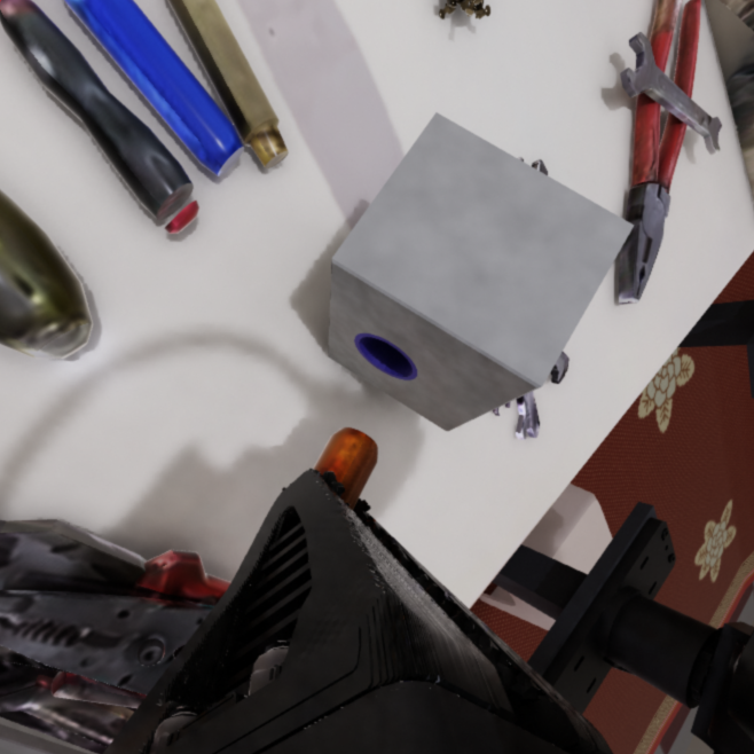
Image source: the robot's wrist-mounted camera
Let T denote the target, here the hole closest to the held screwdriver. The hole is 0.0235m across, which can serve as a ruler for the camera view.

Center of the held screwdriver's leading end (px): (358, 440)
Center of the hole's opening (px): (385, 357)
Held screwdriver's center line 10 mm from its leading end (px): (345, 465)
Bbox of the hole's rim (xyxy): [358, 336, 412, 376]
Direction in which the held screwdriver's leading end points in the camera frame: [0.45, -0.81, 0.38]
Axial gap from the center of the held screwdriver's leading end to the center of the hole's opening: 32.7 mm
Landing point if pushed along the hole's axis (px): (408, 361)
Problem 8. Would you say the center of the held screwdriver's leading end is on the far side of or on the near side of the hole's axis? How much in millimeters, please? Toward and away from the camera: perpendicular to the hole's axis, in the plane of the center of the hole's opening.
8.5 mm to the near side
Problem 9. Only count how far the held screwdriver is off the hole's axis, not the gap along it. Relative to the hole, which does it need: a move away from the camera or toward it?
away
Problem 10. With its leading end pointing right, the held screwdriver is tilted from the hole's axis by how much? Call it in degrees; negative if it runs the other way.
-4.1
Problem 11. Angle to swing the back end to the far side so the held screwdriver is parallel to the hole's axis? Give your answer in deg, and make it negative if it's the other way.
13.6
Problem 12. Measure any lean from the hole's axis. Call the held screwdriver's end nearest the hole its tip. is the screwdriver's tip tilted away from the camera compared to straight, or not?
yes
